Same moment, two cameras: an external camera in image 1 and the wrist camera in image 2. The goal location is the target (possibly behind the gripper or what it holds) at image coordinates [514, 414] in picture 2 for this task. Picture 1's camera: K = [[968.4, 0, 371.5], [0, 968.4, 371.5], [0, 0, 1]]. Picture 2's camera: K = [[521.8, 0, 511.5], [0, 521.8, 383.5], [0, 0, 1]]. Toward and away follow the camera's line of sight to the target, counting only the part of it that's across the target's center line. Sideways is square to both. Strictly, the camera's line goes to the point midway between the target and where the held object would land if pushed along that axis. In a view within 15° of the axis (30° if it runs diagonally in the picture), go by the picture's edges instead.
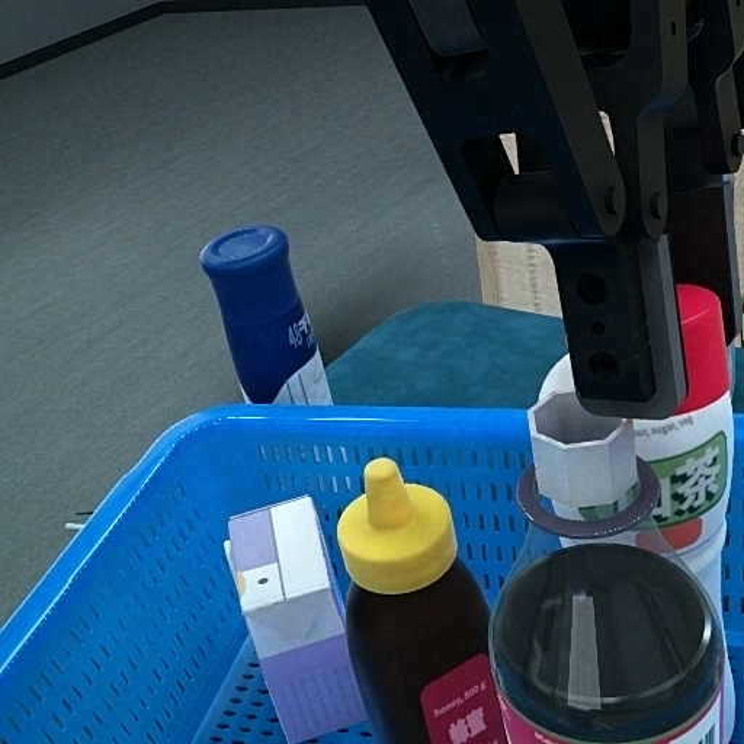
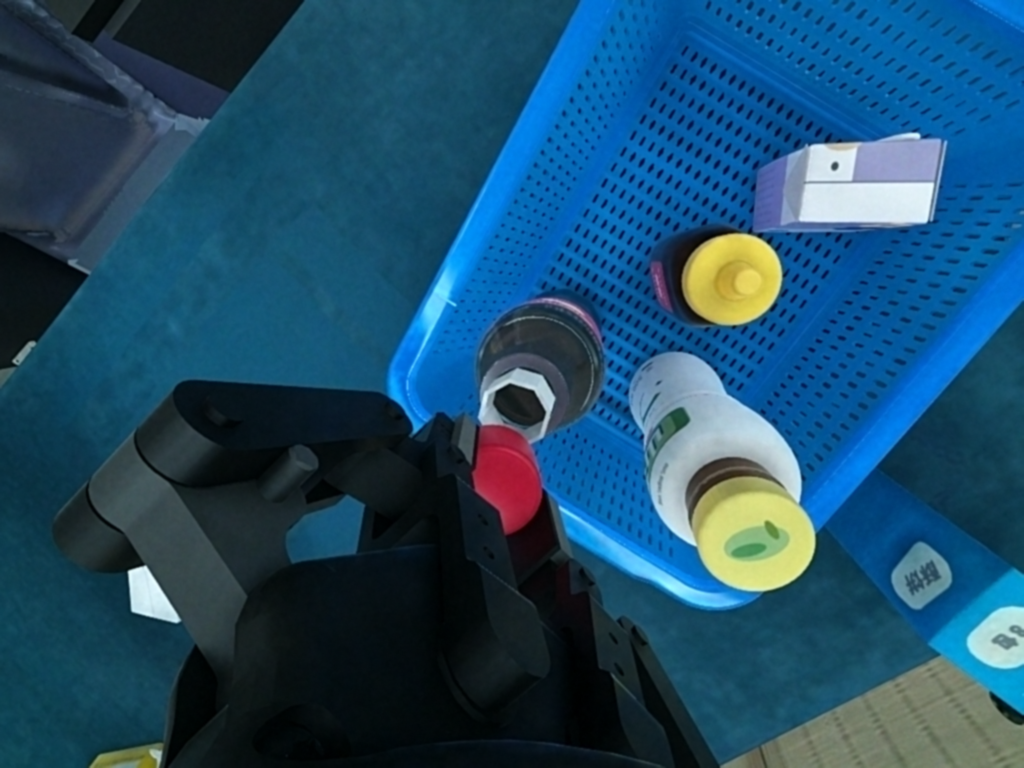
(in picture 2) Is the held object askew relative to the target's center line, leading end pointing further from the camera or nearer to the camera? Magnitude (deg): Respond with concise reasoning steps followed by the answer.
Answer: Leading end at (491, 467)
20 mm back along its center line: (492, 493)
If it were straight, that would be at (478, 492)
The difference has a component of 5.7 px nearer to the camera
At about 3.03 px/mm, that's 5.7 / 3.03 = 1.9 mm
Its back end leans asin(1.9 / 20) = 5° that way, so its leading end points further from the camera
=> 5 degrees further
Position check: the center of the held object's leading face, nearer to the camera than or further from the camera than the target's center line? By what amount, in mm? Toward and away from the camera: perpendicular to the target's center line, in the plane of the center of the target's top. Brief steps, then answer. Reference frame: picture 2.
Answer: Picture 2: leading end at (491, 467), target at (514, 414)
Picture 1: leading end at (659, 389), target at (578, 416)
Let g be the gap along the axis, d the offset away from picture 2's camera, and s the offset to the right in picture 2
s ≈ 1.7 mm
In picture 2 it looks 19.0 mm out along the axis: 0.32 g + 0.95 d - 0.01 s = 19.0
In picture 1 it looks 4.2 mm out along the axis: 0.81 g - 0.08 d + 0.58 s = 4.2
Solving: g = 5.8 mm, d = 18.1 mm
=> 18.1 mm further
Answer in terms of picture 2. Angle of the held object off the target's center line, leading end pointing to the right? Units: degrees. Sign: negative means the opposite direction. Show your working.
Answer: Leading end at (491, 467)
20 mm back along its center line: (492, 493)
If it were straight, that would be at (478, 492)
The difference has a component of 12.5 px to the right
At about 3.36 px/mm, that's 12.5 / 3.36 = 3.7 mm
Its back end leans asin(3.7 / 20) = 11° that way, so its leading end points to the left
=> -11
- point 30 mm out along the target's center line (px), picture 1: (566, 304)
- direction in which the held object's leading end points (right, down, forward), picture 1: [0.24, 0.91, 0.33]
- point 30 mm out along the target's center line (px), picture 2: (497, 445)
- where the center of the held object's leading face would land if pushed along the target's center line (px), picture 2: (495, 461)
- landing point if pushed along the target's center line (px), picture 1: (660, 410)
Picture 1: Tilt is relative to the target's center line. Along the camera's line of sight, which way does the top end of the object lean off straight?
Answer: Away from the camera
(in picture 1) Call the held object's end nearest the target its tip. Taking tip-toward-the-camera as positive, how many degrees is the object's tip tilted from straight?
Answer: 11 degrees
